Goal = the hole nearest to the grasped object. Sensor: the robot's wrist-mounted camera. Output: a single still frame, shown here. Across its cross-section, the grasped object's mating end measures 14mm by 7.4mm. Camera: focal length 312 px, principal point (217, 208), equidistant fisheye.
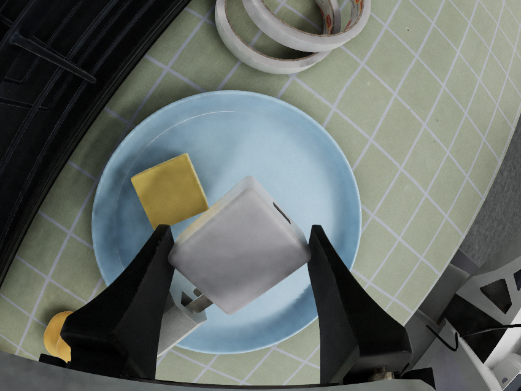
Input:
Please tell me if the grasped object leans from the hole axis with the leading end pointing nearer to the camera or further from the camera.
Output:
further
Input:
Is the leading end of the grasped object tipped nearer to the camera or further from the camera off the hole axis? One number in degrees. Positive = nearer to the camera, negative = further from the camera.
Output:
-13
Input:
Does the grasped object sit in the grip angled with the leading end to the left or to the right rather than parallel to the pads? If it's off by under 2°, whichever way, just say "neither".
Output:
left
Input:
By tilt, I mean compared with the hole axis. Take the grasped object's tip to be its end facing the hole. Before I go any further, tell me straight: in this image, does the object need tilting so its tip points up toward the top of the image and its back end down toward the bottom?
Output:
No
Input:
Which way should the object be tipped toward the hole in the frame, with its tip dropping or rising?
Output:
dropping
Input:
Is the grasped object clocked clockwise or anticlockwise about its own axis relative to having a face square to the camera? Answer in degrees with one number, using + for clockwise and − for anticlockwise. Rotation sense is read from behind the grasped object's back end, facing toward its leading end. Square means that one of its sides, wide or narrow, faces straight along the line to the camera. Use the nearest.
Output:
-23
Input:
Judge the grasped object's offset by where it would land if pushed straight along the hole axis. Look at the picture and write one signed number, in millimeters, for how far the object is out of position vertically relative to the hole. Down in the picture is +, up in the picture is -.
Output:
+2.8 mm
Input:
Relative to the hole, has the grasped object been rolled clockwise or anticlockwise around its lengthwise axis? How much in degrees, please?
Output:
0°
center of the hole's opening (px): (187, 301)
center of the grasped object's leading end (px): (194, 302)
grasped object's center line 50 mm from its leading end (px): (267, 248)
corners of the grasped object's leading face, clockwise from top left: (192, 290), (201, 298), (197, 314), (187, 305)
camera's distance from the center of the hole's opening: 17.0 cm
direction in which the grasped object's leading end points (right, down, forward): [-0.72, 0.62, 0.31]
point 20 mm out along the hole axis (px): (214, 278)
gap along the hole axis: 2.6 mm
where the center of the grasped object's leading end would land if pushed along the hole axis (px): (191, 305)
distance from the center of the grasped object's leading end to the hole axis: 3.4 mm
